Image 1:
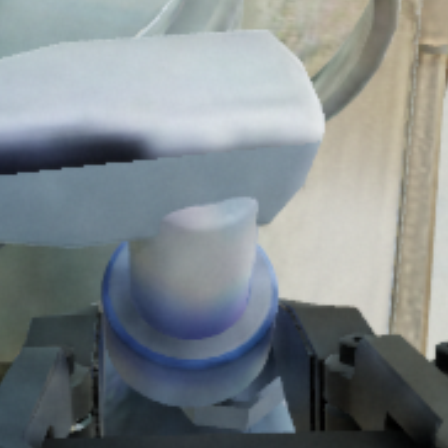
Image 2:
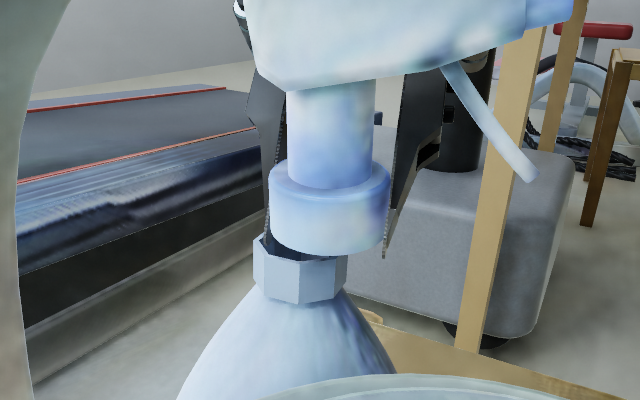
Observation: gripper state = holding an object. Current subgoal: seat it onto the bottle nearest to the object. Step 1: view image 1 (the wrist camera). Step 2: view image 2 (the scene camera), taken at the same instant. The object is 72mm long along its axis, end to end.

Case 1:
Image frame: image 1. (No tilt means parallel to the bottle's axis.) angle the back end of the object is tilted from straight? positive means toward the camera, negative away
-5.3°
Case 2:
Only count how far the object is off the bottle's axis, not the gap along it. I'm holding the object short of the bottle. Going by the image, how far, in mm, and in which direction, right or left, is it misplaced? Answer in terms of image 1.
8.0 mm, left
